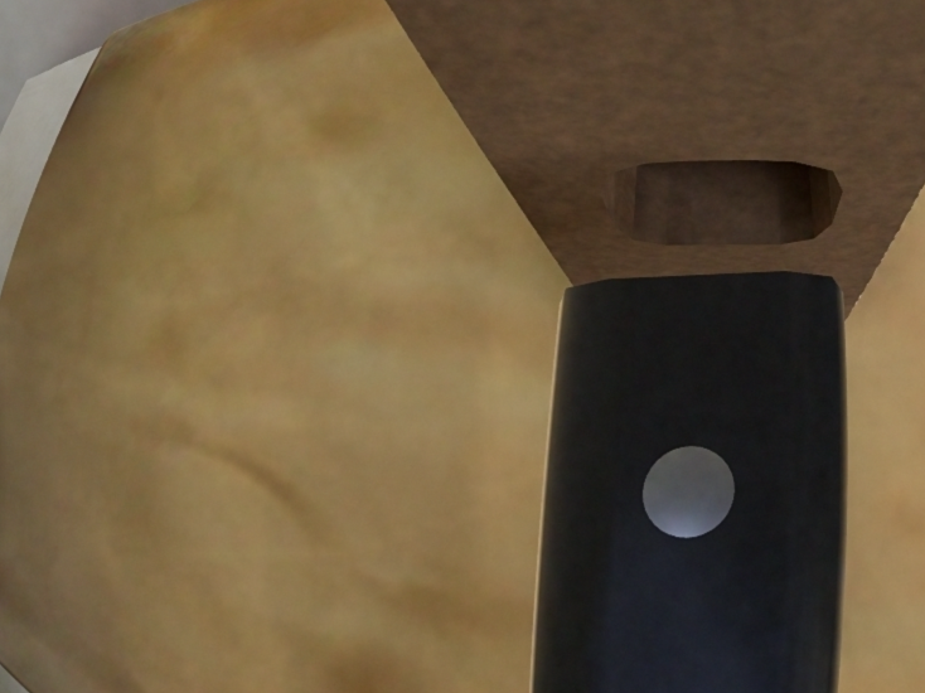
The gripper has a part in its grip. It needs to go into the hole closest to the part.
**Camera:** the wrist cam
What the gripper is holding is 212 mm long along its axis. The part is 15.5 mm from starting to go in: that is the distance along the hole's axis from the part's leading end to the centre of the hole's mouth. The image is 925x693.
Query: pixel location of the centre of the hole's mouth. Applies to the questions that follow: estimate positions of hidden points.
[722, 208]
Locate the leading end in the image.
[702, 307]
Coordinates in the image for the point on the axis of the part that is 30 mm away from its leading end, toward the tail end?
[691, 624]
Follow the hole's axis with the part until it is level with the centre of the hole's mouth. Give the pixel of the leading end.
[703, 167]
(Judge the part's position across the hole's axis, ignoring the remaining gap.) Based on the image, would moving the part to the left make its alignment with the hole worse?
Yes
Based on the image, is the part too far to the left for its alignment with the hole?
Yes
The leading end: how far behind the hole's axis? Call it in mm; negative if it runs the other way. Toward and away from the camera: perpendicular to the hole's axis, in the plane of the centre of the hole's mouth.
-9.5
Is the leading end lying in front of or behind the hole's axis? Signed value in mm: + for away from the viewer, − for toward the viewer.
-9.5
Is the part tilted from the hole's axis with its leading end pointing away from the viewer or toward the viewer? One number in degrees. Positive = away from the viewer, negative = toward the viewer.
1
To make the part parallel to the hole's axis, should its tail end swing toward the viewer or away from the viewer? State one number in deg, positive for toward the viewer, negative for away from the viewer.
-1
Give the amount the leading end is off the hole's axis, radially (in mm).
9.8 mm
